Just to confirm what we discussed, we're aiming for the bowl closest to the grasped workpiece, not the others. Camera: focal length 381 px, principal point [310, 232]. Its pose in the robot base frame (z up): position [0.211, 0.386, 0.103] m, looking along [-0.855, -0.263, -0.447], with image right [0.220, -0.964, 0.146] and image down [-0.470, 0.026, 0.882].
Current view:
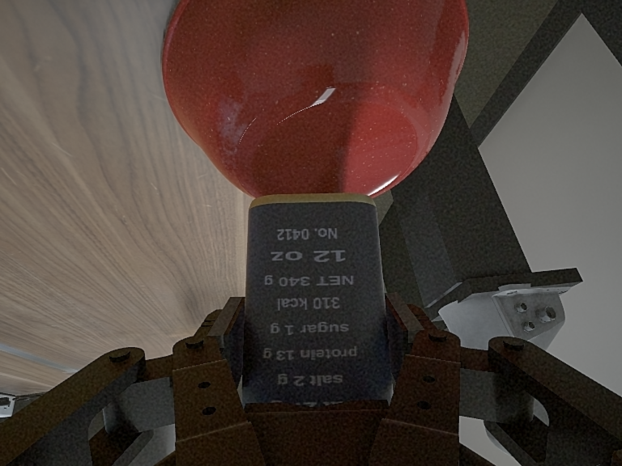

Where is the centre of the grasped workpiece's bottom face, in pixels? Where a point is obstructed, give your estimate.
[311, 222]

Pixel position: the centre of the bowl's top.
[333, 165]

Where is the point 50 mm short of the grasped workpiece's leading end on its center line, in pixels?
[314, 334]

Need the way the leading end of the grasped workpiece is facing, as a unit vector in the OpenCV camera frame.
[-0.02, -0.98, 0.20]

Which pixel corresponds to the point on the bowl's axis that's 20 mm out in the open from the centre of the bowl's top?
[340, 199]

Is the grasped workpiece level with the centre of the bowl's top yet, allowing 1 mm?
No

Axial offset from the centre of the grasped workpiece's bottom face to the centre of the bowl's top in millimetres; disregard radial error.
30.3 mm

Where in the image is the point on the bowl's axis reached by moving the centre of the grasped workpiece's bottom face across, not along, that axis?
[344, 218]

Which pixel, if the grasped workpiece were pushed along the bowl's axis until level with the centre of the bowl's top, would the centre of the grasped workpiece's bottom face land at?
[302, 169]

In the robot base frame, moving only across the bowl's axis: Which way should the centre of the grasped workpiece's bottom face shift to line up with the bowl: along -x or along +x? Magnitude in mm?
+x, 3.2 mm

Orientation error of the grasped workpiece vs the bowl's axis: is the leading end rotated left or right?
Right

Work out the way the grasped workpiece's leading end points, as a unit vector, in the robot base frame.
[0.28, -0.05, -0.96]

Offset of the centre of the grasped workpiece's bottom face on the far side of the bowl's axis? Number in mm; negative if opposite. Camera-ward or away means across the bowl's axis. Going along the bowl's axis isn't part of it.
-2.3

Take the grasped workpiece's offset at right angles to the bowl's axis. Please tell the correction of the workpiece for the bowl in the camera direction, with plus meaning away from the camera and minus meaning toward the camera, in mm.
+2.3 mm

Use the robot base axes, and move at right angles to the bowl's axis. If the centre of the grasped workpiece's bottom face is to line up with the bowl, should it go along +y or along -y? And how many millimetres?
-y, 15.3 mm

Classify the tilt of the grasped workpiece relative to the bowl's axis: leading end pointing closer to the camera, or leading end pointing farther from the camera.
Closer

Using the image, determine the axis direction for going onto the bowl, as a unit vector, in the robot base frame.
[0.00, 0.00, -1.00]

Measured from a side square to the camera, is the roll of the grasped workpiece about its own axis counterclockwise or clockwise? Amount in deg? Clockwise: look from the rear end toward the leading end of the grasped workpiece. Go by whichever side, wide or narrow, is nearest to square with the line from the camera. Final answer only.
Clockwise, 1°
